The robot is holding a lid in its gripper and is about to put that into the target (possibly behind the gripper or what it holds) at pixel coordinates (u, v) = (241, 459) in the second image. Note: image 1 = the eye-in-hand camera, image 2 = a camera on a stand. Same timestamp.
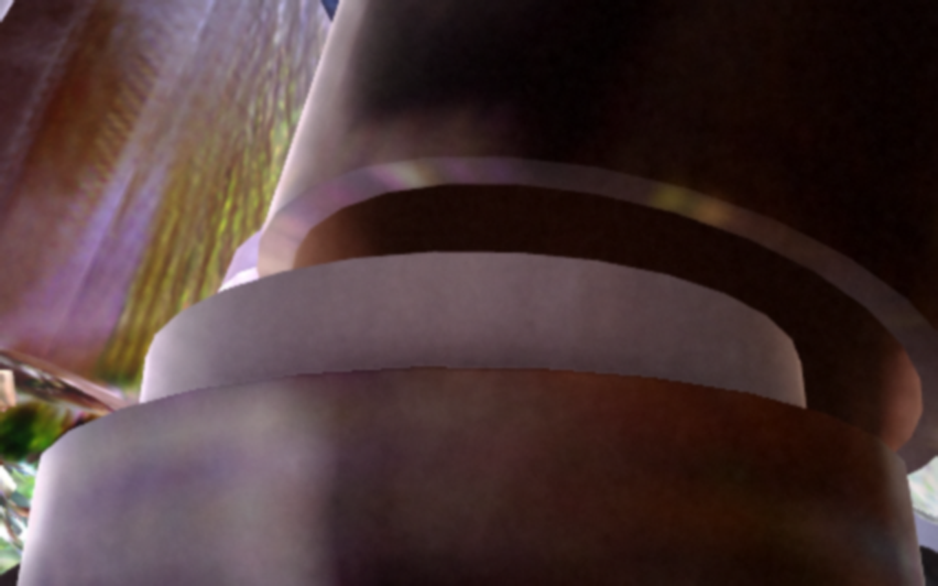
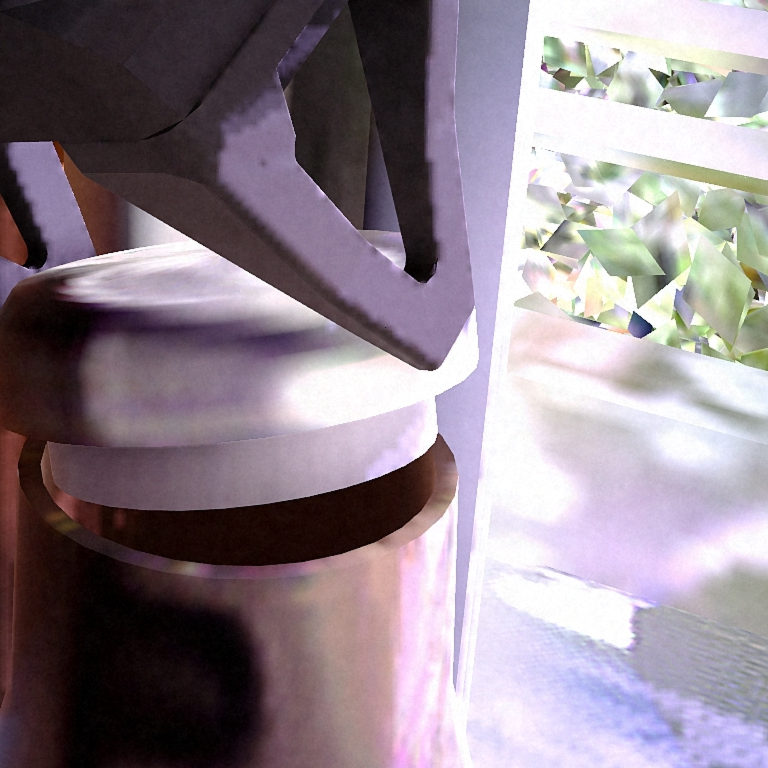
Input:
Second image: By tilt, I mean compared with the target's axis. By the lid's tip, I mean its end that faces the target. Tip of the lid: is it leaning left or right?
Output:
Right.

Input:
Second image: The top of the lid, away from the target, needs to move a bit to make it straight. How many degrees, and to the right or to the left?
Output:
8° to the right

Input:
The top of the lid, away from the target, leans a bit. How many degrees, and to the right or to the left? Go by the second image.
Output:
8° to the left

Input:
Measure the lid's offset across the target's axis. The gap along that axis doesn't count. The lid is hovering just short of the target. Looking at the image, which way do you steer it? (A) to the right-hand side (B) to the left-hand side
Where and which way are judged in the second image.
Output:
B

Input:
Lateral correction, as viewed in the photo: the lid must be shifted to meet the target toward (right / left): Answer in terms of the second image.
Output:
Left

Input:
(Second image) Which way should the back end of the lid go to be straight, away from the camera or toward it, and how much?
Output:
Toward the camera, 13 degrees.

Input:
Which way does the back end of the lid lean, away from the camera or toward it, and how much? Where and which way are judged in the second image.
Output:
Away from the camera, 13 degrees.

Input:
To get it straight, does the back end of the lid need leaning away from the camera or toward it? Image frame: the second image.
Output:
Toward the camera

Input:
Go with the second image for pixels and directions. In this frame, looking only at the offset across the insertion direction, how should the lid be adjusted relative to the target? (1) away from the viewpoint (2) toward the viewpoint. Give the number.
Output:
1
